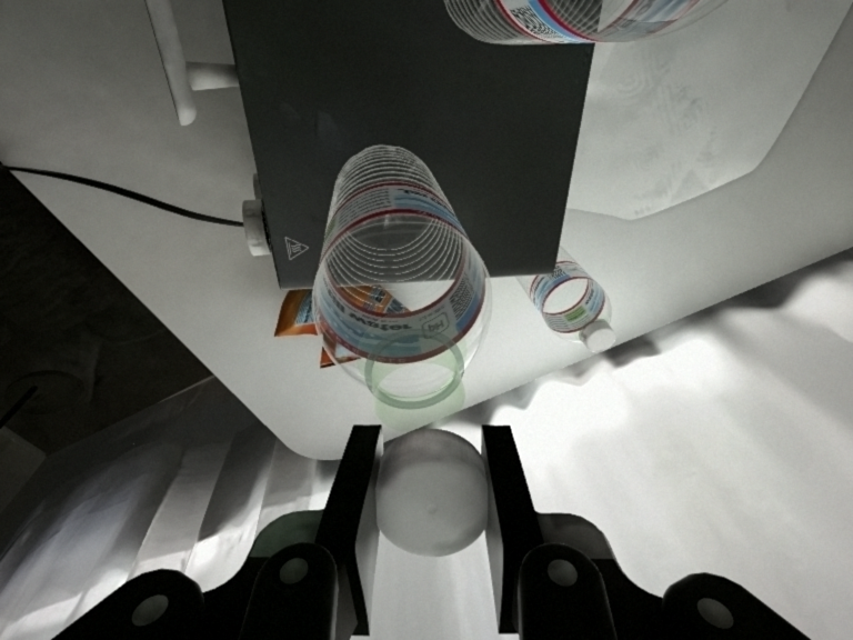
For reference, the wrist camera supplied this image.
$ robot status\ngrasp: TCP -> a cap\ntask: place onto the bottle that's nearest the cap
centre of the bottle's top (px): (415, 373)
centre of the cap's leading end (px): (431, 479)
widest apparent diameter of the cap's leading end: 111 px
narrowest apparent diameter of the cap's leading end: 97 px
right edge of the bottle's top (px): (464, 365)
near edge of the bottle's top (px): (408, 331)
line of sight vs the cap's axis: 34°
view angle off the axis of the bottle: 40°
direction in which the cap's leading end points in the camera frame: [0.02, -0.24, 0.97]
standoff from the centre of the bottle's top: 26 mm
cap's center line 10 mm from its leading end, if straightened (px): (437, 516)
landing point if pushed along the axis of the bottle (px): (420, 406)
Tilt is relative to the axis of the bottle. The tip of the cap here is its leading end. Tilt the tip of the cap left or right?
Left
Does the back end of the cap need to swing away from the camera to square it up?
Yes
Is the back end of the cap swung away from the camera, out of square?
No
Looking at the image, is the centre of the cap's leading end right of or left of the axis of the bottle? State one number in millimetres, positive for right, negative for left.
0
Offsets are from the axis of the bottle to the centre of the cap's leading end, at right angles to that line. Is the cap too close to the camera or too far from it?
Too far
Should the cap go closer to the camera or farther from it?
Closer
